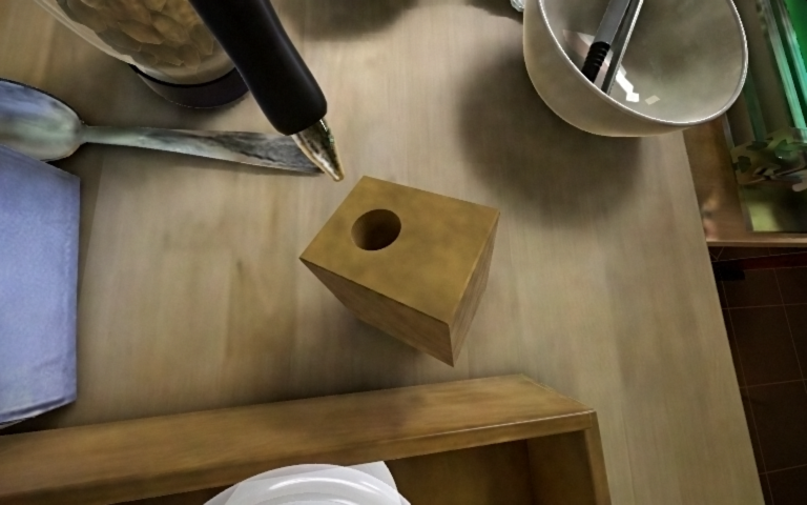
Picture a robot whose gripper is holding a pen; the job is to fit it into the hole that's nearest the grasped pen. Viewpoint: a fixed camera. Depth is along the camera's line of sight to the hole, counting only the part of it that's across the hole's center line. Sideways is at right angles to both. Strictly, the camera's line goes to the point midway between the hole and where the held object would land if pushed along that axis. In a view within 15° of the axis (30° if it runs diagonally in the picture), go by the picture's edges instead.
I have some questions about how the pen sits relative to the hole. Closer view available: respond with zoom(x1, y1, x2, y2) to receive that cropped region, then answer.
zoom(200, 0, 500, 300)
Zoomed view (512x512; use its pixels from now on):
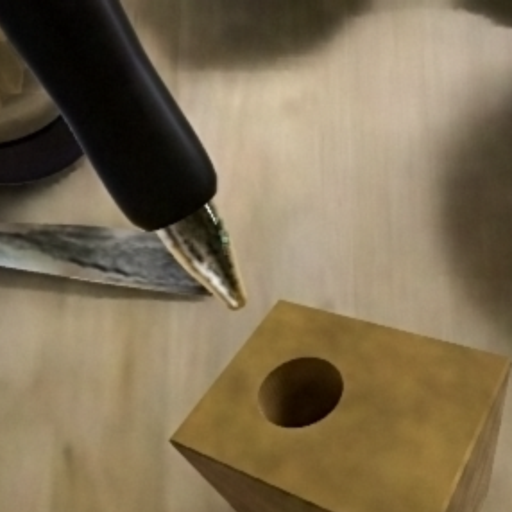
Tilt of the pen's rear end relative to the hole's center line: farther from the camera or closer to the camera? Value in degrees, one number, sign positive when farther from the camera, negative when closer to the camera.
14
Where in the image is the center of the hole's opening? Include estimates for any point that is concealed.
(299, 390)
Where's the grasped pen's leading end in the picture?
(239, 305)
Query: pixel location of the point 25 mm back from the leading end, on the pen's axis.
(118, 106)
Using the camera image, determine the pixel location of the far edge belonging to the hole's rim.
(286, 361)
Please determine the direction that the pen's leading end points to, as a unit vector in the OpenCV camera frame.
[0.35, 0.65, 0.67]
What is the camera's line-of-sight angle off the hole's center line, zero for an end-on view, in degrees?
41°
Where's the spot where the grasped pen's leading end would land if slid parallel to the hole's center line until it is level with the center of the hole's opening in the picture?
(282, 393)
